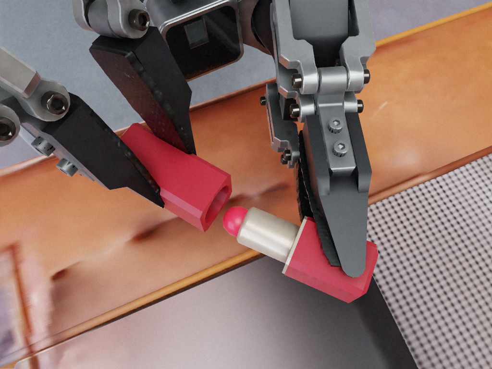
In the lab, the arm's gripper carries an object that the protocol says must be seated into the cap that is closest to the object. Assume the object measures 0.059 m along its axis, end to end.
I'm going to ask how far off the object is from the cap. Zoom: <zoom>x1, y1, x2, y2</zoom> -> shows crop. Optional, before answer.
<zoom>200, 150, 360, 310</zoom>
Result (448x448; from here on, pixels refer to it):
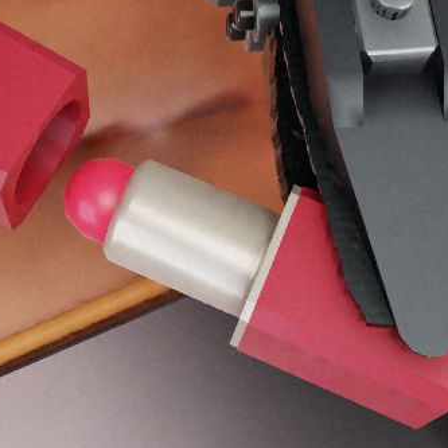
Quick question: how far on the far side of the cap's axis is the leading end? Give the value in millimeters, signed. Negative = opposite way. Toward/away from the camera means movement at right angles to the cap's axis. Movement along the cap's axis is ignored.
7.3
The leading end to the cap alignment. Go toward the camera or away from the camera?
toward
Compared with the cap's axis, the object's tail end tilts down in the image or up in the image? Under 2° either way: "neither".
up
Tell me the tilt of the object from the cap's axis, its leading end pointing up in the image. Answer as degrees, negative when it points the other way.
-7
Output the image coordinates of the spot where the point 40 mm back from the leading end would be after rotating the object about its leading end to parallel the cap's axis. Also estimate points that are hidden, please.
[316, 330]
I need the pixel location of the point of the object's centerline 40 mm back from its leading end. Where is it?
[332, 296]
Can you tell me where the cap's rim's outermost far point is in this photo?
[60, 159]
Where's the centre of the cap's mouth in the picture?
[48, 152]
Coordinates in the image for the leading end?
[69, 184]
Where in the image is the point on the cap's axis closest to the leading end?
[68, 164]
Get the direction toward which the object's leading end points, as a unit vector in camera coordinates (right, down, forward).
[-0.91, -0.37, 0.18]
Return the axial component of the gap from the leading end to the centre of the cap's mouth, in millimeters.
3.3 mm
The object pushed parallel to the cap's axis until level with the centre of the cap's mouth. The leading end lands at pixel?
[50, 173]
